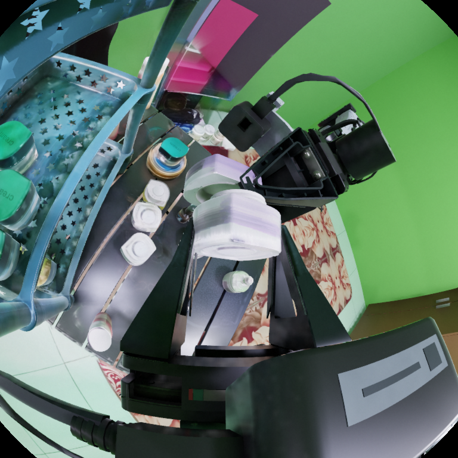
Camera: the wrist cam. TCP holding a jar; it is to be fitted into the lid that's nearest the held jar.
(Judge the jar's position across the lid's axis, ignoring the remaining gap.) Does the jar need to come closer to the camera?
No.

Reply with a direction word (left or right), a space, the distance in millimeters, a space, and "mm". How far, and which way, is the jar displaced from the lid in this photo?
right 10 mm
